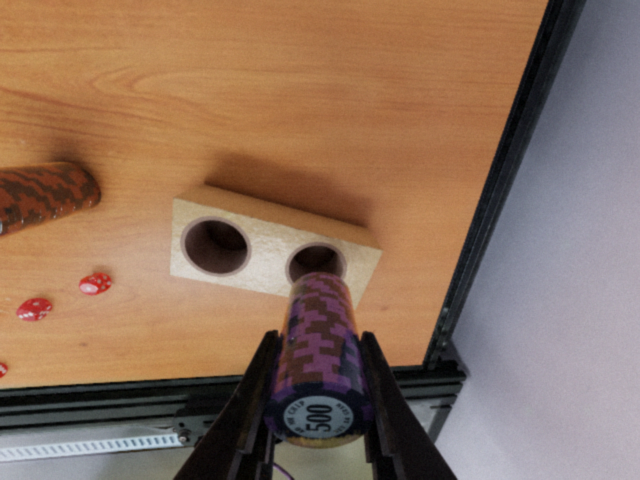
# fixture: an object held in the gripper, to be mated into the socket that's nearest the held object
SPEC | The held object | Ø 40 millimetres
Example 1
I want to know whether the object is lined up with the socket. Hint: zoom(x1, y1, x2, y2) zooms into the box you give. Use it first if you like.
zoom(210, 180, 470, 440)
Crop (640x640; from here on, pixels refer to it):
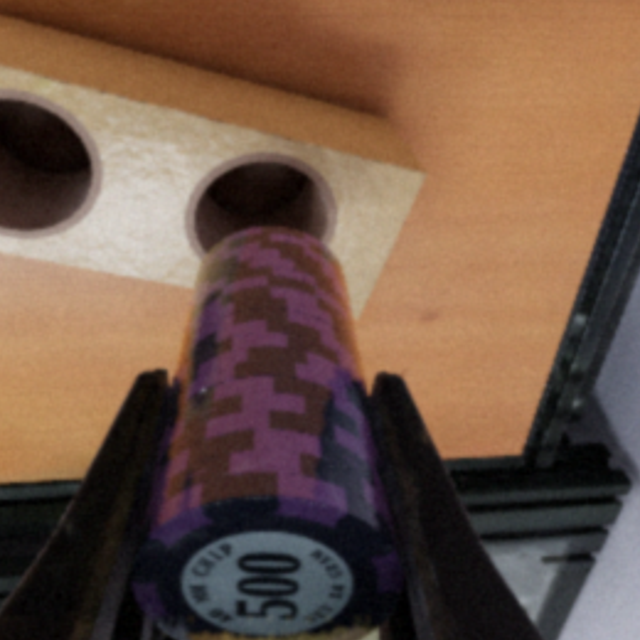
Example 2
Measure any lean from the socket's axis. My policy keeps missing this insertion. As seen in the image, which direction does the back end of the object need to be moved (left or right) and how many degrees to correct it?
Right, 5 degrees
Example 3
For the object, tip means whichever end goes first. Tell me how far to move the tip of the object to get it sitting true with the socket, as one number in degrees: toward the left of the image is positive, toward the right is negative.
5°
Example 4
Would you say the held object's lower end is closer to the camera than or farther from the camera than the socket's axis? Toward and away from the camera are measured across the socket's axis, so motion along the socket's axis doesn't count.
closer
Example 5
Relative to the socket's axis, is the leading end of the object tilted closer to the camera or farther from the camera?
farther
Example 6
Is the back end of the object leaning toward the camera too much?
Yes
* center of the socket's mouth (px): (261, 221)
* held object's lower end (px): (270, 291)
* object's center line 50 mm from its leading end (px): (268, 467)
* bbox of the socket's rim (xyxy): [194, 161, 327, 276]
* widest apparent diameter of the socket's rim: 134 px
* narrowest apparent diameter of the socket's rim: 114 px
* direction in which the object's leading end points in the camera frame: [0.01, -0.39, 0.92]
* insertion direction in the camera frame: [-0.09, -0.41, 0.91]
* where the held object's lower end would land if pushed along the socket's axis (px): (260, 217)
